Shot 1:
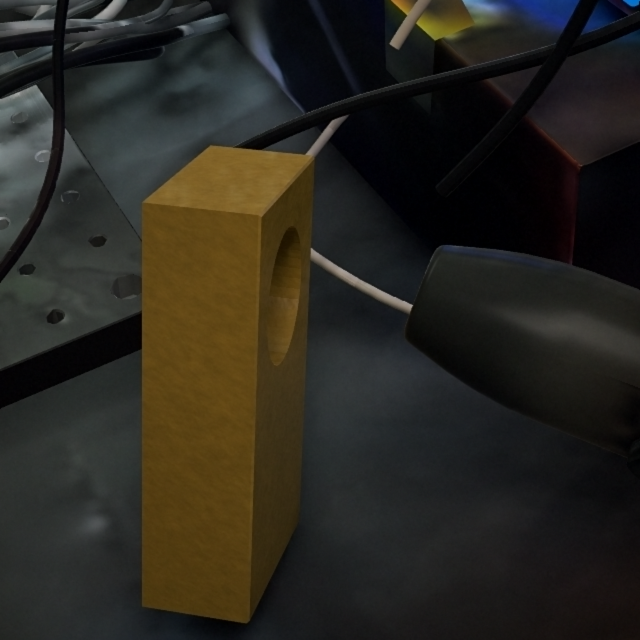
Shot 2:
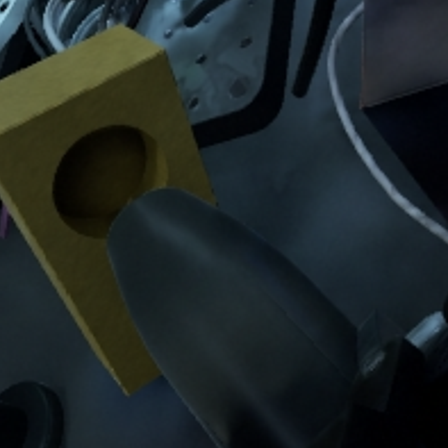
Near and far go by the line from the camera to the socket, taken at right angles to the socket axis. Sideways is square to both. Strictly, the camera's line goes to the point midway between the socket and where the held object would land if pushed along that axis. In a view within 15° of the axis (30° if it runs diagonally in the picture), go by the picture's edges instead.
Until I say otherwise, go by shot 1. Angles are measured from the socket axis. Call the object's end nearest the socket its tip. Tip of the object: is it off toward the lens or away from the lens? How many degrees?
Toward the lens, 5.6°
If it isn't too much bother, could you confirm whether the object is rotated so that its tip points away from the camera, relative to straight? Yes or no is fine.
No
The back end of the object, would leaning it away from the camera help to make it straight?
No
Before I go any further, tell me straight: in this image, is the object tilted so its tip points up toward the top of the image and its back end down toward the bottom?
Yes
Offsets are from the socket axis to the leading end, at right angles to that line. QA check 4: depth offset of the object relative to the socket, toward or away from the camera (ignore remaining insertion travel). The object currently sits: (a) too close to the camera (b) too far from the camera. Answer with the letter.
a
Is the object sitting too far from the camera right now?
No
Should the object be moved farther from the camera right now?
Yes
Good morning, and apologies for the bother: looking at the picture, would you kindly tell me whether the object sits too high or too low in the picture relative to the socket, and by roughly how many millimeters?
Too high, by 5.2 mm
